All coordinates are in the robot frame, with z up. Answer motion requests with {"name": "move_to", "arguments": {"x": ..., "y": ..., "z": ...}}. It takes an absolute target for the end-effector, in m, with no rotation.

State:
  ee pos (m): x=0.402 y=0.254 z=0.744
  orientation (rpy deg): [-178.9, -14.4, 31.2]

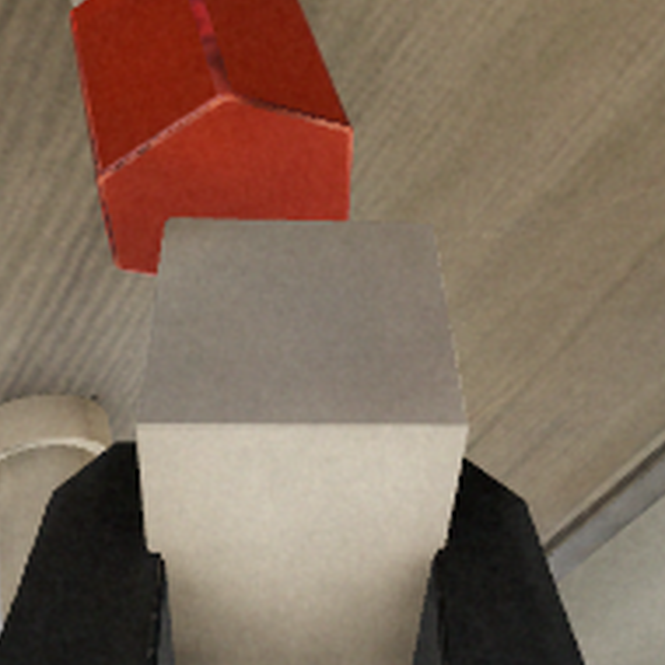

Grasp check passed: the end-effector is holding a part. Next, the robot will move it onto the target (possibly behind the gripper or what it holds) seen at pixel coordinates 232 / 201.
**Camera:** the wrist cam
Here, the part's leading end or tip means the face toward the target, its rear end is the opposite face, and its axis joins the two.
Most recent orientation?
[-178.9, -14.4, 31.2]

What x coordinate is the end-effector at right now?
0.402 m
